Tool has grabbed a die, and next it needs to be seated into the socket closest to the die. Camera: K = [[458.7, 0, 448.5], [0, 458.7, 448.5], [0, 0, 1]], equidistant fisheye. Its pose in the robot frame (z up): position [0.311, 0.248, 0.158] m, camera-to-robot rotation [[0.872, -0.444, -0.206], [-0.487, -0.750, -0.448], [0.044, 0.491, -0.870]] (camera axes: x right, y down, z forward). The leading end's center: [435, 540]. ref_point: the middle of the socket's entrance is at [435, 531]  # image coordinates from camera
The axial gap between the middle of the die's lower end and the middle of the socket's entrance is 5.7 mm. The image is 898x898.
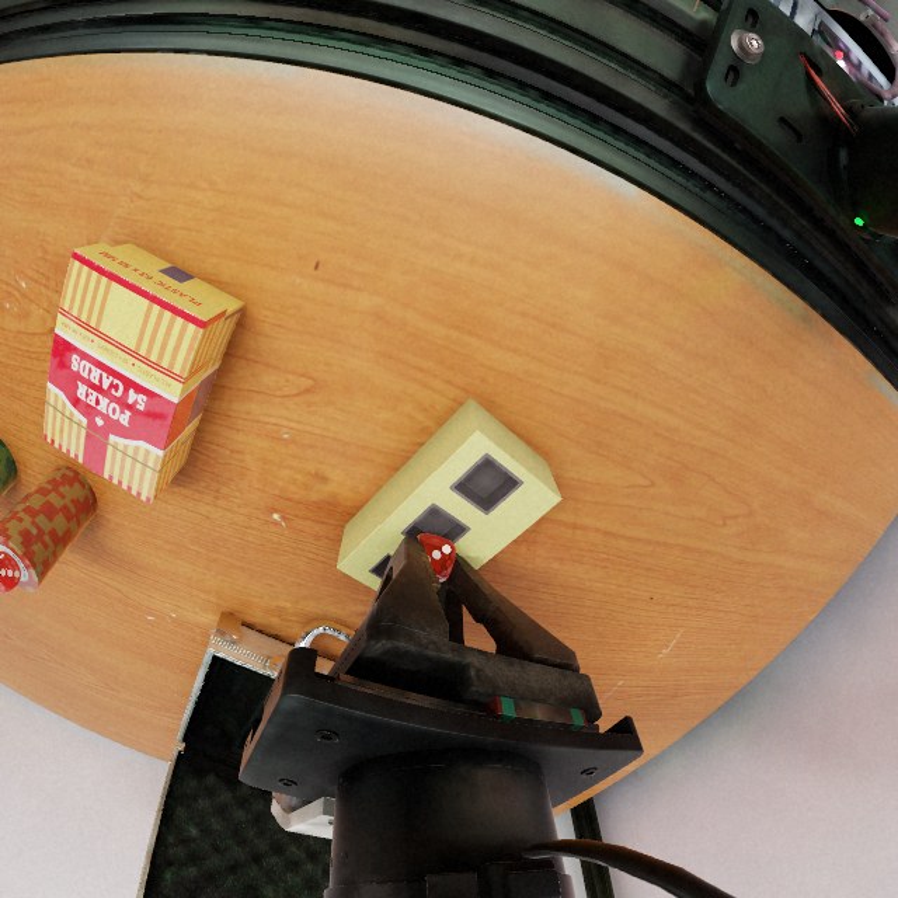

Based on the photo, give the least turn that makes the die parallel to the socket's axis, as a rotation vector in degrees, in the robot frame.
[-19, 30, 0]

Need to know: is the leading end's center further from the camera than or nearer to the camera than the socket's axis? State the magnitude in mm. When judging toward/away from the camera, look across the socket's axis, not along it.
0.3 mm further

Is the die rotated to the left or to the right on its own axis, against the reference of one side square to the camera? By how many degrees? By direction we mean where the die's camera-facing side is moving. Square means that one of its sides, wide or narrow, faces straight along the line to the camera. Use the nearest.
12° right

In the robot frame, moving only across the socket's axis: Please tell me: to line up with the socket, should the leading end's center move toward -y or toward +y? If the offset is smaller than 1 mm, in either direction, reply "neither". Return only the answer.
neither

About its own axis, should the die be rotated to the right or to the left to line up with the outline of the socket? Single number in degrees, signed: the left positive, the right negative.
-21

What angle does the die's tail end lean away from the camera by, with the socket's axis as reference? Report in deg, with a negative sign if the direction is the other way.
32

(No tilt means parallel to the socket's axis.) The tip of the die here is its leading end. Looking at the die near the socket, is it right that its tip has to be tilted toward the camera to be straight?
No

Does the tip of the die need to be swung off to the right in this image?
No.

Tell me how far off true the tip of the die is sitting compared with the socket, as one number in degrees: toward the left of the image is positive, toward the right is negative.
-16°
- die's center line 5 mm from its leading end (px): [432, 551]
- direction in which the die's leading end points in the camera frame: [0.24, -0.85, 0.46]
